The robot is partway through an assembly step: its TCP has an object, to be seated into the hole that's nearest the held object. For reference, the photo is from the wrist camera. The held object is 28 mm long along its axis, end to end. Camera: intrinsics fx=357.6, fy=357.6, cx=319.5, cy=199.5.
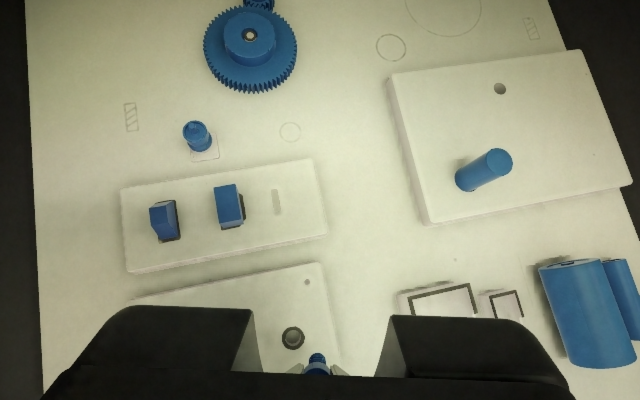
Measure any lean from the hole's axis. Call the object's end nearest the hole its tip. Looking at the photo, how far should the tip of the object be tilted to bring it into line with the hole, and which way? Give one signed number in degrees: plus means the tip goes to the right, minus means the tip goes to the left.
-6.6°
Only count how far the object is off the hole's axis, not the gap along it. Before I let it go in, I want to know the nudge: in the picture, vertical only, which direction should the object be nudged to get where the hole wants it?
Up
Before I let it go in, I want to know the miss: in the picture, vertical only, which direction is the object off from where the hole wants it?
Down
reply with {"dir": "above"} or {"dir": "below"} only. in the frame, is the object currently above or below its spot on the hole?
{"dir": "below"}
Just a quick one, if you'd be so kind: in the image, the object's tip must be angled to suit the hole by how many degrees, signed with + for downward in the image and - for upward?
+6.5°
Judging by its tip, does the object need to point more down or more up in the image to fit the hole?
down
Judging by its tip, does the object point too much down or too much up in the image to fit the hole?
up
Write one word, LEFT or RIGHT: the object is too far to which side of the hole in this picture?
RIGHT
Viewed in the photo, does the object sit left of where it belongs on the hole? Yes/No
No
